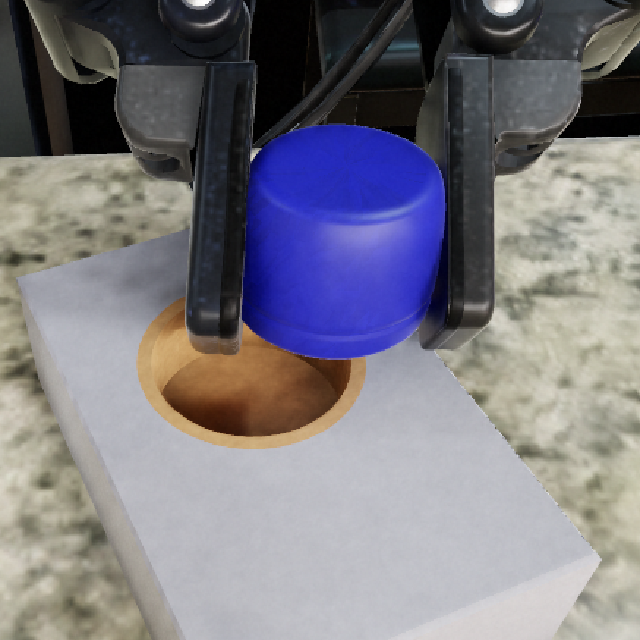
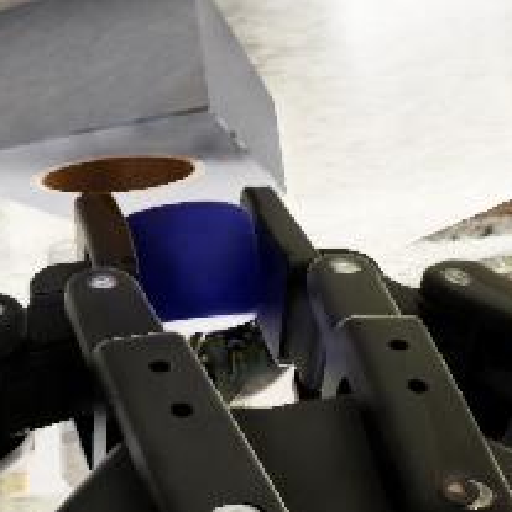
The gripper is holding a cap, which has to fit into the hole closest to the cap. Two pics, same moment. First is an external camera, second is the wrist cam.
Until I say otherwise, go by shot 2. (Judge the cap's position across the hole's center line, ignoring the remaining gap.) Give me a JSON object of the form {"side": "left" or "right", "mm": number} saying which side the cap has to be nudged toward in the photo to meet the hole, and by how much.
{"side": "left", "mm": 12.0}
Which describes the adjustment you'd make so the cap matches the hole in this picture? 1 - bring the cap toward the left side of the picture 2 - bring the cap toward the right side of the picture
1
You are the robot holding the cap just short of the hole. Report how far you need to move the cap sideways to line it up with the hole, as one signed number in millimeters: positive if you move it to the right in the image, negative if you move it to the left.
-12.0 mm
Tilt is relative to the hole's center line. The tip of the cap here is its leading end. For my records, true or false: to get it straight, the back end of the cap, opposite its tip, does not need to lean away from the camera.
False
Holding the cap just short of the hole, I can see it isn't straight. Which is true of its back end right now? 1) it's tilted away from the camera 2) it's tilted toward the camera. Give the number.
2
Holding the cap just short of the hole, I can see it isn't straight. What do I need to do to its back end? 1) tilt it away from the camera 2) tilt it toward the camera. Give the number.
1
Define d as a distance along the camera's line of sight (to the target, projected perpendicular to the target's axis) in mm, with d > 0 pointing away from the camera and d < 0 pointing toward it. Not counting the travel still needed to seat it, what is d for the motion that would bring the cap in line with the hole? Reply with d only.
1.0
